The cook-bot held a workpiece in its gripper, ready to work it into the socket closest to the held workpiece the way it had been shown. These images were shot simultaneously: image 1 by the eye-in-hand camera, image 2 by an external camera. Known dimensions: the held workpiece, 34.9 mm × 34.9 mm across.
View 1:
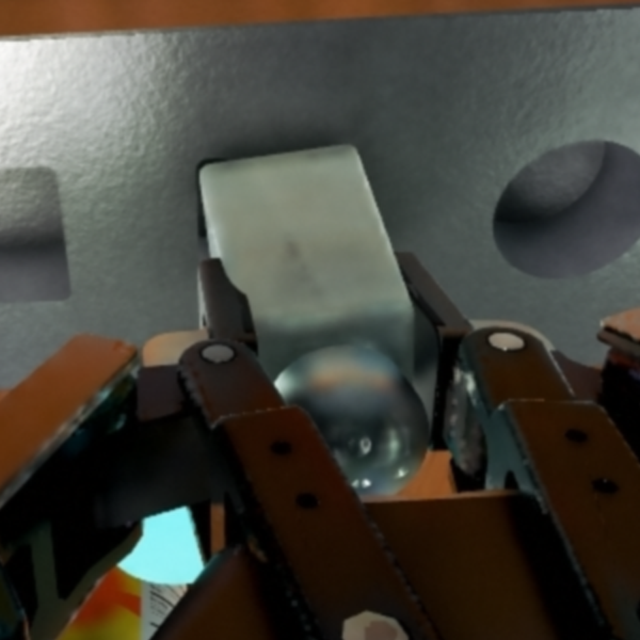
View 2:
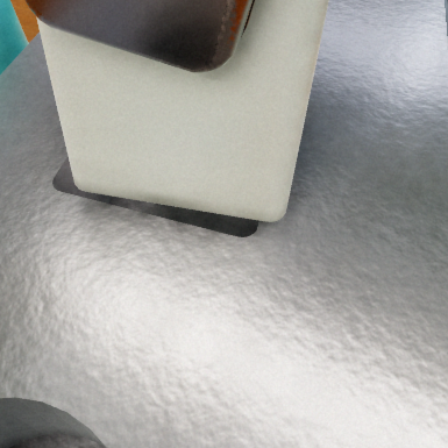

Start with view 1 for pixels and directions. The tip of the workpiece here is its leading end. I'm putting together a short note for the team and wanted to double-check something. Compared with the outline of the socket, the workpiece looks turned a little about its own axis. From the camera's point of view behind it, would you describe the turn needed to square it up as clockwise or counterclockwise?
Clockwise
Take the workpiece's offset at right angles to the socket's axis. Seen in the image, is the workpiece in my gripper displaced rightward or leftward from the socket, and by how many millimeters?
Rightward, 1.5 mm
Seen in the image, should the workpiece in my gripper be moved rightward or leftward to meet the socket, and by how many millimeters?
Leftward, 1.5 mm
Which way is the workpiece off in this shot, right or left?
It's off to the right.
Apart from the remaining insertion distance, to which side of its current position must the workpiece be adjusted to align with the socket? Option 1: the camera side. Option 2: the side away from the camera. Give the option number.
2
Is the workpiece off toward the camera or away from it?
toward
